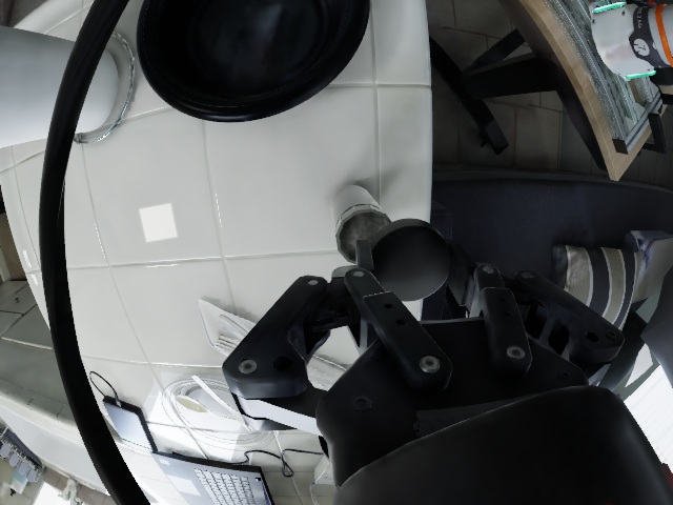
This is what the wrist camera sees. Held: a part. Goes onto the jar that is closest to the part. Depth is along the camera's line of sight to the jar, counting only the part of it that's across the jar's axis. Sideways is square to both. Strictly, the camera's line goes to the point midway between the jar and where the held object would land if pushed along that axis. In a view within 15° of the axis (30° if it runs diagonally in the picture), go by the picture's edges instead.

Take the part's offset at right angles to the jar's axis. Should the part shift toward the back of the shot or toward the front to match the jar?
Toward the front

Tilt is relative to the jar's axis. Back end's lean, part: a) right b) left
b

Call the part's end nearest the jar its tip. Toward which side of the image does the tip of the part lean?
Right

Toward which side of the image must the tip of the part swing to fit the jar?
Left

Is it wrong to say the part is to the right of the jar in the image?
No

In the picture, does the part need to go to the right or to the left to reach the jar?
It needs to go to the left.

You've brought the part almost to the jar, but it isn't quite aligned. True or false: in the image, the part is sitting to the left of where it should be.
False
